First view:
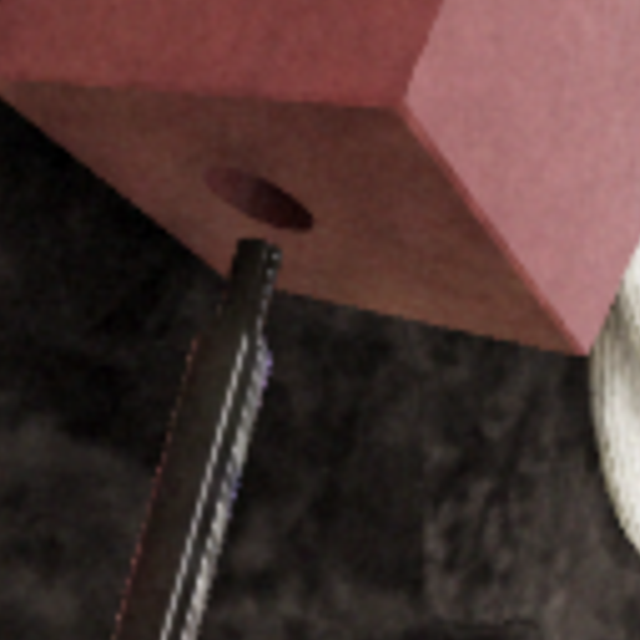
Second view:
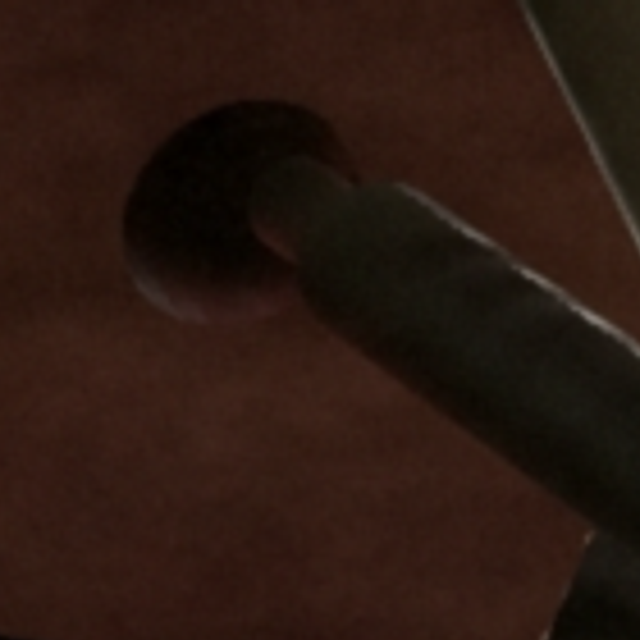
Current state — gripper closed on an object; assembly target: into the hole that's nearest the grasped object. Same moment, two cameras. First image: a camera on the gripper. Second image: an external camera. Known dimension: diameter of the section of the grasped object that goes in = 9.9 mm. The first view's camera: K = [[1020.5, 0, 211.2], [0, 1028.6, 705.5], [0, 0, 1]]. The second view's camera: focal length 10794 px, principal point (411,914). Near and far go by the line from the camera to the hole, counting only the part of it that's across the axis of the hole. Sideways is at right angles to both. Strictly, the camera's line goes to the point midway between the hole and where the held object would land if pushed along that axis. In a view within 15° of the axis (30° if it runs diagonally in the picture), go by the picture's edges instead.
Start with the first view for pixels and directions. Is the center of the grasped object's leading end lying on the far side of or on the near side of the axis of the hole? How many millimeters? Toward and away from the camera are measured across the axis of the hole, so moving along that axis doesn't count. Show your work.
The first view: leading end at (259,249), hole at (257,199)
The second view: leading end at (292,202), hole at (241,213)
Let g be the gap along the axis, d the offset away from the first view's camera, and s the offset to the right in the first view
s ≈ 2.6 mm
In the first view it looks 4.9 mm out along the axis: 0.96 g + 0.29 d = 4.9
In the second view it looks 1.4 mm out along the axis: 0.57 g + 0.82 d + 0.11 s = 1.4
Solving: g = 5.9 mm, d = -2.8 mm
Final answer: Near side, 2.8 mm
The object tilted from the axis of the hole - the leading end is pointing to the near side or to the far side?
Far side
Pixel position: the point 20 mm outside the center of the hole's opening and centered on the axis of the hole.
(196,352)
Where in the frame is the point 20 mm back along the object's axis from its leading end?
(217,405)
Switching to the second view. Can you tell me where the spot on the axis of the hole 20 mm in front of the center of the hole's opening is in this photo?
(353,365)
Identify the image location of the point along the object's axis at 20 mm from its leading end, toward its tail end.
(417,292)
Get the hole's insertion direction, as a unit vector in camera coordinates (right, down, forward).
[-0.35, -0.51, 0.79]
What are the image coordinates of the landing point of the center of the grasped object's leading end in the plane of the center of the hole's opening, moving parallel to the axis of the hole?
(259,158)
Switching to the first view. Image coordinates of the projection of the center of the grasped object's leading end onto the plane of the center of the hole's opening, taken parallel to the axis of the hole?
(279,202)
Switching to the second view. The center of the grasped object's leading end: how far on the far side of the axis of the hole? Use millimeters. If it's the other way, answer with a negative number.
-2.5
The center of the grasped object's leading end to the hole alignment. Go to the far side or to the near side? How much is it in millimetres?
Far side, 2.5 mm
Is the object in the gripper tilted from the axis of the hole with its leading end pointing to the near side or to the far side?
Far side
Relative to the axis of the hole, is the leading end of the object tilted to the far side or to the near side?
Far side
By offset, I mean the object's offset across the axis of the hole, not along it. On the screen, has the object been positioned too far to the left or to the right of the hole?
It has been positioned too far to the right.
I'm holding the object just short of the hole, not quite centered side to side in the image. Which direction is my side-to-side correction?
Leftward.
